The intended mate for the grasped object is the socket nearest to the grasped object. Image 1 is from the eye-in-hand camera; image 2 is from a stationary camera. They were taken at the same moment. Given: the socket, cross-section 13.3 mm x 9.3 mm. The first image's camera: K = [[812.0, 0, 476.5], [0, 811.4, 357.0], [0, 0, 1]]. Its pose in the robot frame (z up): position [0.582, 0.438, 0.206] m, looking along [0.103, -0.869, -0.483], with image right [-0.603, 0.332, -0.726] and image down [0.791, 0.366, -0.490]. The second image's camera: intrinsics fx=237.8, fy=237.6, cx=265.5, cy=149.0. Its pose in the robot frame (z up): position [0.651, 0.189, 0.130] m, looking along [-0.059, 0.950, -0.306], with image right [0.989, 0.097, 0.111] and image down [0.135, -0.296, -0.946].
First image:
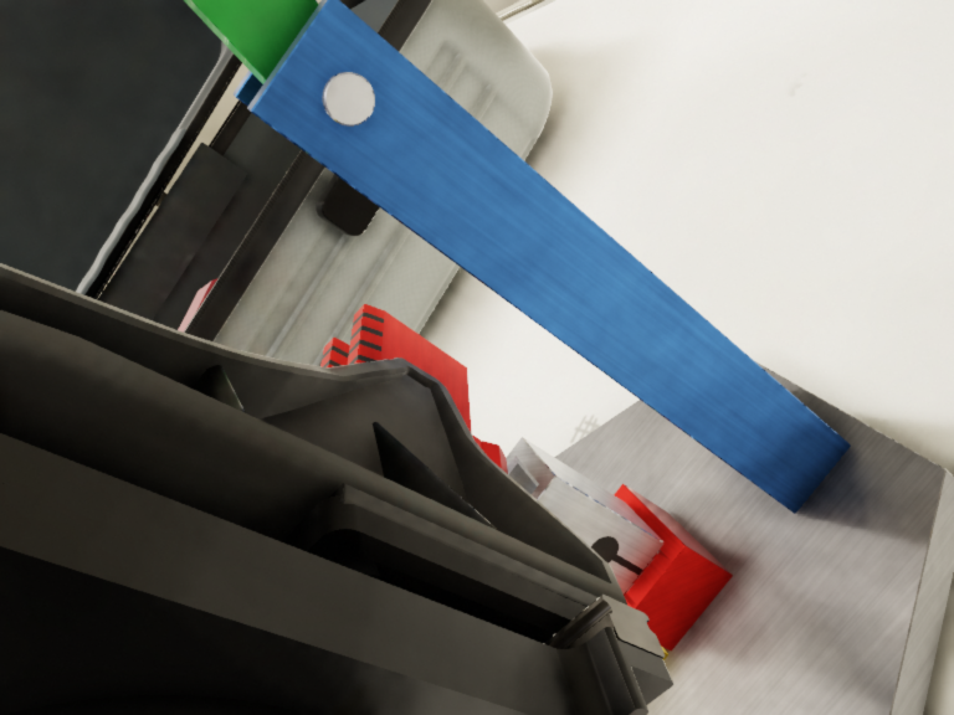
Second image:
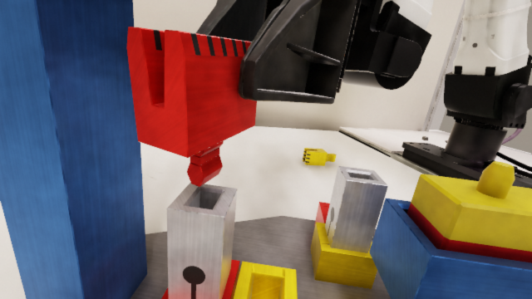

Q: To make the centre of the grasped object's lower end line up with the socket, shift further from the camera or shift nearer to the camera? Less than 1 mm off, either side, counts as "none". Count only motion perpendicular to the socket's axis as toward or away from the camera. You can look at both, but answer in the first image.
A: Further
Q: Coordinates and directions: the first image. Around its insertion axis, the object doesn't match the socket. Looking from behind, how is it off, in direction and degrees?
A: Clockwise by 20°
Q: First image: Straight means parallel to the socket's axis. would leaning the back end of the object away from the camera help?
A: no
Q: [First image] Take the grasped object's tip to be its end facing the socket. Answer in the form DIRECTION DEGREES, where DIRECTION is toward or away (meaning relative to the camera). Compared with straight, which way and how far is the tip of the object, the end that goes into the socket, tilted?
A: toward 5
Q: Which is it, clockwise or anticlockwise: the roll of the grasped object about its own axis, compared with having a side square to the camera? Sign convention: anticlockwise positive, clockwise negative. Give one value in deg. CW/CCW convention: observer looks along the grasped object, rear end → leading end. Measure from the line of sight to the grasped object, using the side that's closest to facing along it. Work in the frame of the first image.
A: -33
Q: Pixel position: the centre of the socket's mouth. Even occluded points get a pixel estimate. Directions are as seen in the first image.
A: [513, 486]
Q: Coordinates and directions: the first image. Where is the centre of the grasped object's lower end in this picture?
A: [502, 478]
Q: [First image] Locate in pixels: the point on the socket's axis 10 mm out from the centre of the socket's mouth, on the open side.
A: [485, 470]
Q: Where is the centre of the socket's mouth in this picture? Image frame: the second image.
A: [205, 197]
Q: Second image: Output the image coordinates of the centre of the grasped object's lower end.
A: [205, 179]
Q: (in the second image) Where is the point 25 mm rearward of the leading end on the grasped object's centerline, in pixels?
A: [205, 118]
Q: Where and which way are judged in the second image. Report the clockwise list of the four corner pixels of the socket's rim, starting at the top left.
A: [199, 187], [223, 190], [213, 209], [185, 204]
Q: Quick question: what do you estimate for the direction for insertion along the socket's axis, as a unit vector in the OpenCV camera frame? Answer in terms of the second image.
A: [-0.11, 0.95, 0.31]
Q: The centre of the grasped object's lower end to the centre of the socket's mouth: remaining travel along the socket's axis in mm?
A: 6.4 mm
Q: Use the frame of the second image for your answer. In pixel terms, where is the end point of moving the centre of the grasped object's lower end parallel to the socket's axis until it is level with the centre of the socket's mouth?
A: [205, 193]
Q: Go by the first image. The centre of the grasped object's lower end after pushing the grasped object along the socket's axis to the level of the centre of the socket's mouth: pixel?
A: [520, 488]
